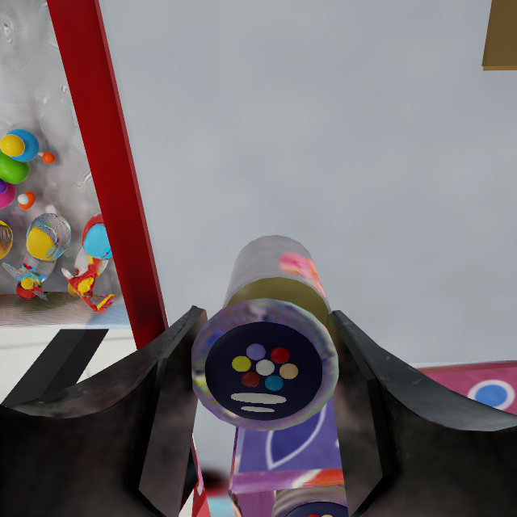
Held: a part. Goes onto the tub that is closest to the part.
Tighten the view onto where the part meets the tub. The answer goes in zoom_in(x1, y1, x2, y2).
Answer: zoom_in(130, 240, 390, 500)
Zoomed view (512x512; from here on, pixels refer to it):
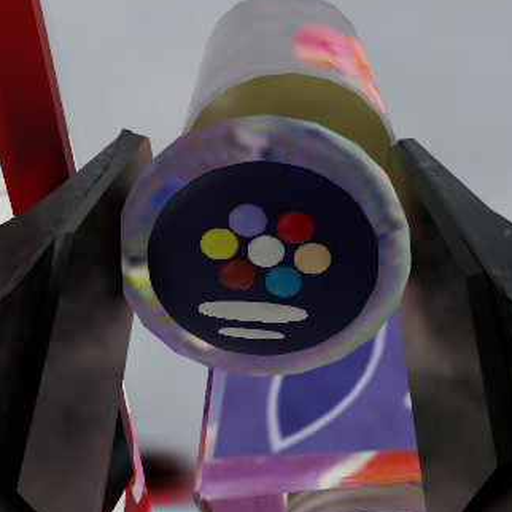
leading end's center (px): [262, 243]
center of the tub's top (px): [287, 166]
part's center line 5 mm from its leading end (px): [262, 261]
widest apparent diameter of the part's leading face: 285 px
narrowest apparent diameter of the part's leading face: 238 px
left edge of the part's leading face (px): [120, 244]
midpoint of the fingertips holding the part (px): [264, 131]
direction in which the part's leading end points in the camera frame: [0.02, -0.36, 0.93]
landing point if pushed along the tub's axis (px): [263, 158]
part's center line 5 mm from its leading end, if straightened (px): [262, 263]
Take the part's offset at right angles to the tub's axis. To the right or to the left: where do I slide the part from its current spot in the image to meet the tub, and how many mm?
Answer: To the right, 5 mm
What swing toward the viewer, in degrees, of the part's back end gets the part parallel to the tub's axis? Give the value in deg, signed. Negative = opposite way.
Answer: -4
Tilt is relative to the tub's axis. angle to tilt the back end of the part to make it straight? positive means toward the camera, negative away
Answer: -4°
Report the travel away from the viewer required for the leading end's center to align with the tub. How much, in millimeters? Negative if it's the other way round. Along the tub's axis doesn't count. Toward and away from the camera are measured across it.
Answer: 2
